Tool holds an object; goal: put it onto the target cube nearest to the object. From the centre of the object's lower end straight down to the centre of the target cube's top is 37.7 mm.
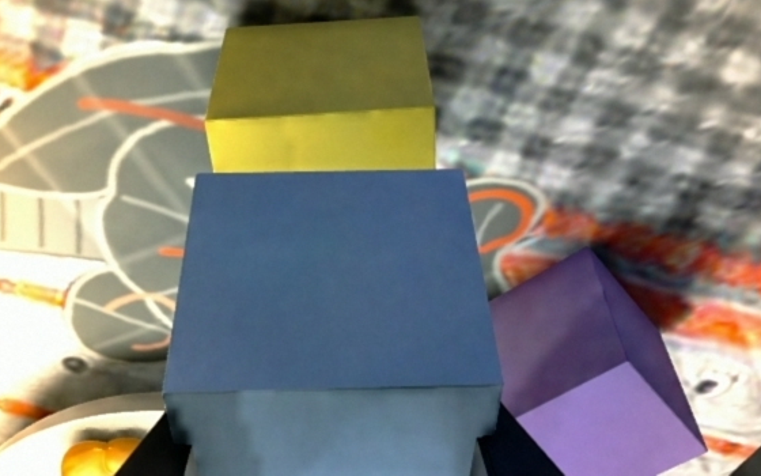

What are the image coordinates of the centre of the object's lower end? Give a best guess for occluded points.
[331, 265]

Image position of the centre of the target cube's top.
[328, 205]

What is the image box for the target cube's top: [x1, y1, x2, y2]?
[202, 104, 438, 292]

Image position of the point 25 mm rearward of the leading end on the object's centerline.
[333, 345]

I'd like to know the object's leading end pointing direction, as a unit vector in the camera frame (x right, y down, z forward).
[-0.04, -0.67, 0.74]

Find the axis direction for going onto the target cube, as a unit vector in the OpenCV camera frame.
[-0.03, -0.59, 0.81]

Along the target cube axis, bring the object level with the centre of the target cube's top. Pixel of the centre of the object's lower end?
[332, 178]

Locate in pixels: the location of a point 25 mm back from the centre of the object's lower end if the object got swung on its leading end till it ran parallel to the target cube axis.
[331, 337]

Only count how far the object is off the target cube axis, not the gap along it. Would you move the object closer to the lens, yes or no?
No

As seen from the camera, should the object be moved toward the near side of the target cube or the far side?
far

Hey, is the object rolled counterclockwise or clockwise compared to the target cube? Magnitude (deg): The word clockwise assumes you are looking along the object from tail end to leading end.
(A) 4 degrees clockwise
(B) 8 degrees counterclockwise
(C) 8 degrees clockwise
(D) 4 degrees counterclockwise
A

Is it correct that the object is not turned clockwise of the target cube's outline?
No

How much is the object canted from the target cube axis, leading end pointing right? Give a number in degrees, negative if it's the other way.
-1

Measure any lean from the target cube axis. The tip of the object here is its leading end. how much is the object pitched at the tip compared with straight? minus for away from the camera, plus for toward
+6°

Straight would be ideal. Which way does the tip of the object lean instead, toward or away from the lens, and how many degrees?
Toward the lens, 6°

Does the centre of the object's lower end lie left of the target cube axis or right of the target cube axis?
Right

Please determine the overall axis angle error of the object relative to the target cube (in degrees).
6
